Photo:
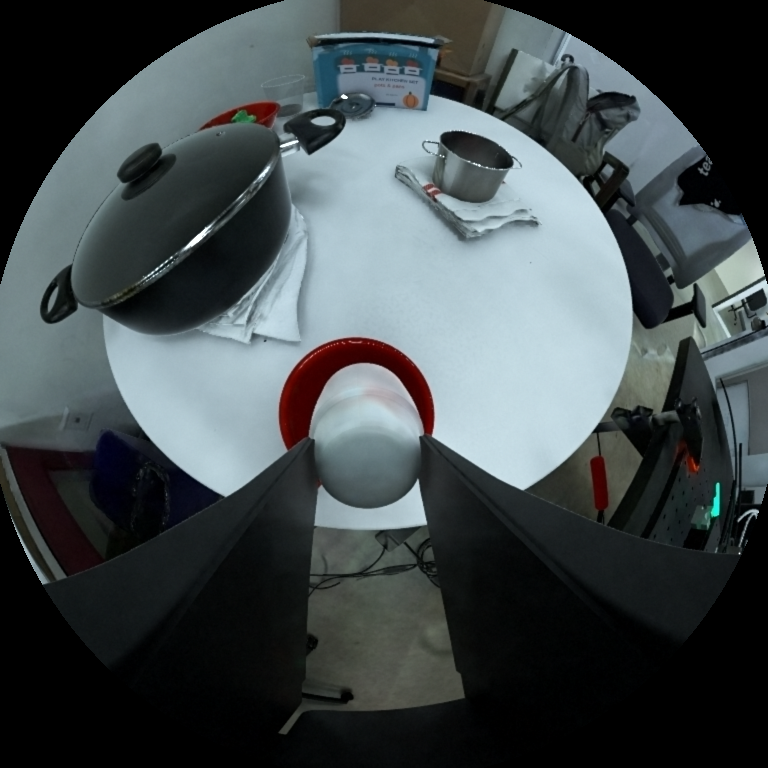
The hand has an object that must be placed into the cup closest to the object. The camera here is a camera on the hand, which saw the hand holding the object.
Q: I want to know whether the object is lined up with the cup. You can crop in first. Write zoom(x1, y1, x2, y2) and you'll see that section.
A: zoom(220, 160, 600, 540)
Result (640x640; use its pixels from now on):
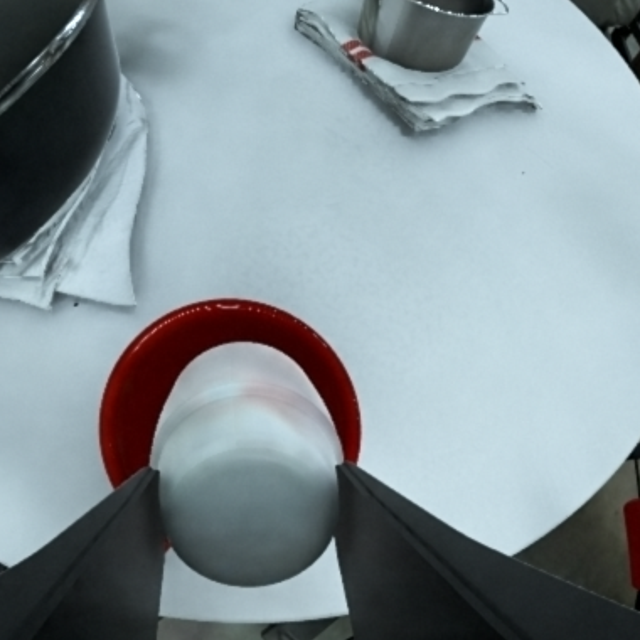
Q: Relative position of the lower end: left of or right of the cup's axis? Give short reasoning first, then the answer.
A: Lower end at (242, 415), cup at (230, 425)
Gap along the axis ≈ 16.0 mm
Pushed straight in, it lands at (242, 421)
Its miss has a component of 12.6 px right
Scale that way ≈ 2.97 px/mm
Offset = 12.6 / 2.97 = 4.2 mm
Answer: Right
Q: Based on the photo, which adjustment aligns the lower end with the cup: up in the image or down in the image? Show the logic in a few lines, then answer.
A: Lower end at (242, 415), cup at (230, 425)
Gap along the axis ≈ 16.0 mm
Pushed straight in, it lands at (242, 421)
Its miss has a component of 3.8 px up in the image
Scale that way ≈ 2.95 px/mm
Offset = 3.8 / 2.95 = 1.3 mm
Answer: Down
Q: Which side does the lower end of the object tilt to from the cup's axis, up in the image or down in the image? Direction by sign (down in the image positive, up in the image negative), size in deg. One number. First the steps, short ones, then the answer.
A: Lower end at (242, 415)
50 mm back along its center line: (248, 497)
If it were straight, that would be at (243, 382)
The difference has a component of 112.8 px down in the image
At about 5.04 px/mm, that's 112.8 / 5.04 = 22.4 mm
Its back end leans asin(22.4 / 50) = 27° that way, so its lower end points up in the image
Answer: -27
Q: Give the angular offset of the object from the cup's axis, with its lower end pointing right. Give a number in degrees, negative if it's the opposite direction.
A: -1
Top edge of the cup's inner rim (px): (232, 308)
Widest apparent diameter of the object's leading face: 148 px
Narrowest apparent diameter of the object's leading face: 139 px
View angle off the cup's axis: 6°
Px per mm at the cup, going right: 3.0
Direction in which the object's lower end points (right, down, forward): [-0.09, -0.25, 0.96]
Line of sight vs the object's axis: 19°
